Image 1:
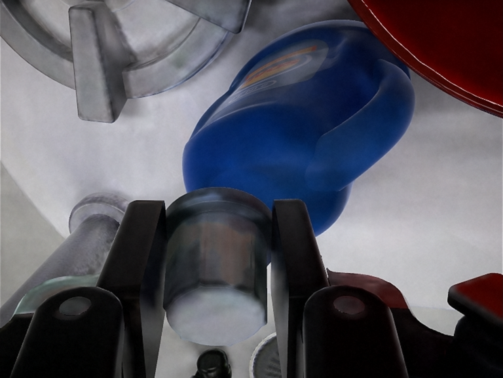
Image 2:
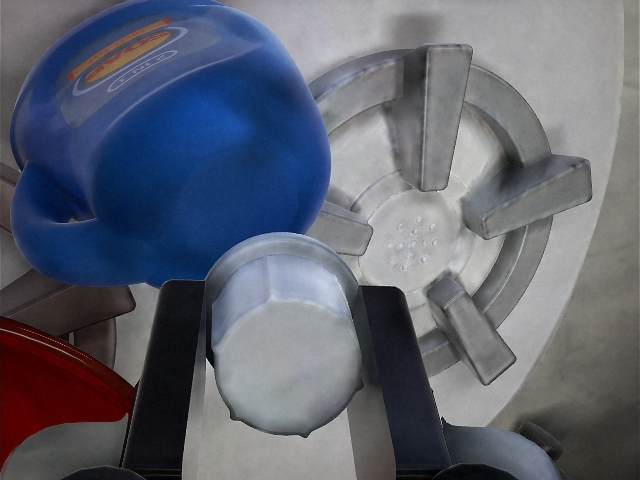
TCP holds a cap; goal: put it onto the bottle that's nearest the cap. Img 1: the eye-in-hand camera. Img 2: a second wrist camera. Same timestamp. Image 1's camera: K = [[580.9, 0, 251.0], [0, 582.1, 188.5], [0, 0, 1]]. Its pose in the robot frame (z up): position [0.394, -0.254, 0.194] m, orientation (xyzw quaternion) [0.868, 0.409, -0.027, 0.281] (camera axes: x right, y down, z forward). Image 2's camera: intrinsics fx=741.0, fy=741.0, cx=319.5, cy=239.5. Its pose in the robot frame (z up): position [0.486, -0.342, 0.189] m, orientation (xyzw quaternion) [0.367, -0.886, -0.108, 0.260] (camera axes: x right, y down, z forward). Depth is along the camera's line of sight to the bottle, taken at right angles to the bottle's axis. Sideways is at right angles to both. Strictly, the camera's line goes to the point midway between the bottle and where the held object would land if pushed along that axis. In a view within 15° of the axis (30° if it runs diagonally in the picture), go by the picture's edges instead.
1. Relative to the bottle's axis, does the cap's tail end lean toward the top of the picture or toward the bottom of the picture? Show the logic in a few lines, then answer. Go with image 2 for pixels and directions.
Leading end at (280, 311)
20 mm back along its center line: (287, 358)
If it were straight, that would be at (329, 379)
The difference has a component of 25.6 px toward the top of the picture
At about 6.22 px/mm, that's 25.6 / 6.22 = 4.1 mm
Its tail end leans asin(4.1 / 20) = 12° that way, so its leading end points toward the bottom of the picture
Answer: Up

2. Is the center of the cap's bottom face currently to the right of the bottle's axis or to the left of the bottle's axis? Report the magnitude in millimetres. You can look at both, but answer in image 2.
Left, 1.0 mm

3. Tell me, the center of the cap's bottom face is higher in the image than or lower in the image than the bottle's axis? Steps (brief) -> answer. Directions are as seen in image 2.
Leading end at (280, 311), bottle at (238, 208)
Gap along the axis ≈ 24.8 mm
Pushed straight on, it lands at (235, 249)
Its miss has a component of 40.4 px toward the bottom of the picture
Scale that way ≈ 4.95 px/mm
Offset = 40.4 / 4.95 = 8.2 mm
Answer: Lower

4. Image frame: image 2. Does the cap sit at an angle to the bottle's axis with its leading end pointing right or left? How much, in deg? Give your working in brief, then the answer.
Leading end at (280, 311)
20 mm back along its center line: (287, 358)
If it were straight, that would be at (329, 379)
The difference has a component of 39.5 px left
At about 7.09 px/mm, that's 39.5 / 7.09 = 5.6 mm
Its tail end leans asin(5.6 / 20) = 16° that way, so its leading end points right
Answer: Right, 16 degrees
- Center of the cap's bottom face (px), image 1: (218, 230)
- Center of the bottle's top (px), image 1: (248, 207)
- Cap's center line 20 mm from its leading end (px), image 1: (216, 301)
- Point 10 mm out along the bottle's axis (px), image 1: (237, 226)
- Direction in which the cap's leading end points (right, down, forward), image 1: [-0.02, -0.64, 0.77]
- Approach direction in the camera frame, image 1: [0.28, -0.47, 0.84]
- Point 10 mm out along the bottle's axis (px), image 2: (255, 228)
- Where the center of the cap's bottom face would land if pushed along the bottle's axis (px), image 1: (249, 180)
